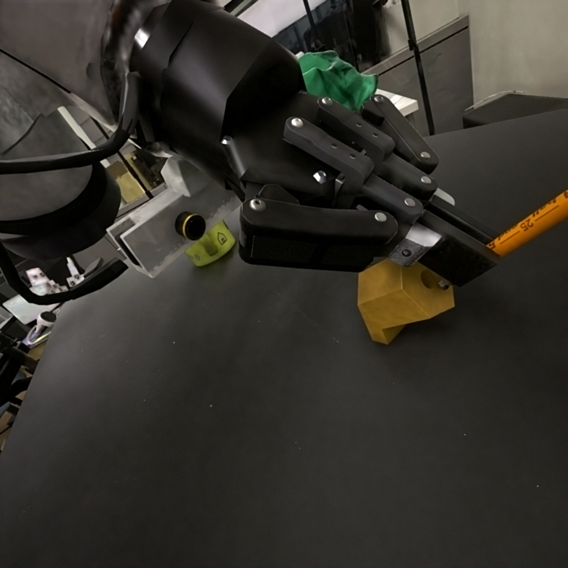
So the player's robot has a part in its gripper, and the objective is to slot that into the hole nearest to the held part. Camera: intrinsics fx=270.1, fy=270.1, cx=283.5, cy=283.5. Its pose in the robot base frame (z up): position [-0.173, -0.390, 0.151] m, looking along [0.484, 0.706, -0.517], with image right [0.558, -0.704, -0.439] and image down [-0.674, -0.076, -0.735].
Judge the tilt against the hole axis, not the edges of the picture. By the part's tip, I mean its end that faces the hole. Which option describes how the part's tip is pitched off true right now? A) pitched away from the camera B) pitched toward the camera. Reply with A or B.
A

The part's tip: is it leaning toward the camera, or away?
away

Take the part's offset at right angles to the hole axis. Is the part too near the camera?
No

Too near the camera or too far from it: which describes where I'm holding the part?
Too far from it.

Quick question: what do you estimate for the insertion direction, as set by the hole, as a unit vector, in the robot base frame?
[0.00, 0.87, -0.50]

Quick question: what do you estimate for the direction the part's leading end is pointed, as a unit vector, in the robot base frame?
[-0.01, 0.72, -0.70]

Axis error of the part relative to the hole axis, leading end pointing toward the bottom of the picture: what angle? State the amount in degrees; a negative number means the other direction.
12

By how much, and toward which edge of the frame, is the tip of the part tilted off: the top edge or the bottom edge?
12° toward the bottom edge

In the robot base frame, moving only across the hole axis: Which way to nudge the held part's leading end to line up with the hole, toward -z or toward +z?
+z

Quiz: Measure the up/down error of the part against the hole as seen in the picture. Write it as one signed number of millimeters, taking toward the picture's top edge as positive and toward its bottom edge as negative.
-5 mm

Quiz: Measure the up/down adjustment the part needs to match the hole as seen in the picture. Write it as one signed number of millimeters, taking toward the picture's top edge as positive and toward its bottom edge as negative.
+5 mm

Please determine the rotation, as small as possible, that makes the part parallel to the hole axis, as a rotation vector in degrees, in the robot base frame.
[14, 0, -1]
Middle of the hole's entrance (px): [428, 279]
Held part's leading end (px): [440, 286]
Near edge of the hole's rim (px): [421, 281]
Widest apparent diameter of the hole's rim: 21 px
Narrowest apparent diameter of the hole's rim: 13 px
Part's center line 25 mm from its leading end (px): [478, 261]
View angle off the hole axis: 55°
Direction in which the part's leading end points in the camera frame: [-0.21, 0.46, 0.86]
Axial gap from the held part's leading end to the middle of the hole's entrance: 3 mm
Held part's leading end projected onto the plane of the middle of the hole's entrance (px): [435, 287]
